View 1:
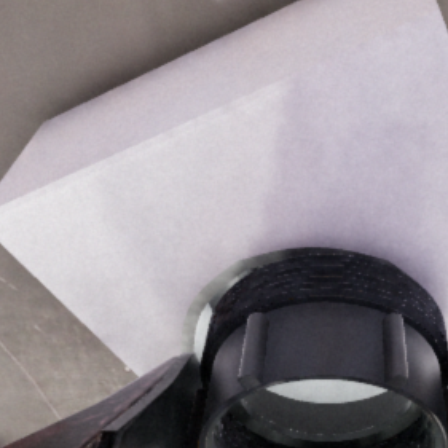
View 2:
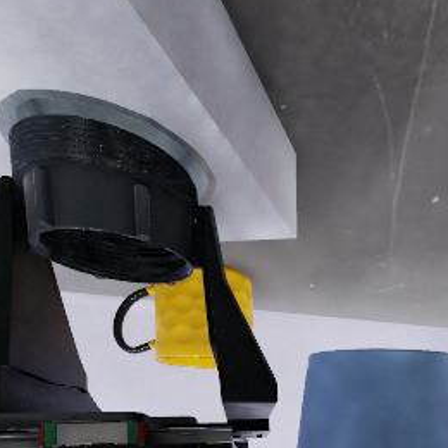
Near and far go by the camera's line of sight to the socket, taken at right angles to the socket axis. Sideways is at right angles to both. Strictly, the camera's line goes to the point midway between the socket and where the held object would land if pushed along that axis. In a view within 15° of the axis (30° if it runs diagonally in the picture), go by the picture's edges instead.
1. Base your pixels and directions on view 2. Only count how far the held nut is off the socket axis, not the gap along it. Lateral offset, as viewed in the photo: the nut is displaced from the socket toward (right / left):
Left

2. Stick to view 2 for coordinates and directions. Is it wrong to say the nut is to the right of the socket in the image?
Yes

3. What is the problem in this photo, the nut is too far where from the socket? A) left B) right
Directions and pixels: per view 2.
A

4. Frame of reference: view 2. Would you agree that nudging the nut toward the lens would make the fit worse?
No

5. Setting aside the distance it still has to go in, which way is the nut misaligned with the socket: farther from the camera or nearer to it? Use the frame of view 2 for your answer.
Farther

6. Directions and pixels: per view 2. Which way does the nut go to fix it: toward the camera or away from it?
Toward the camera, 5 mm.
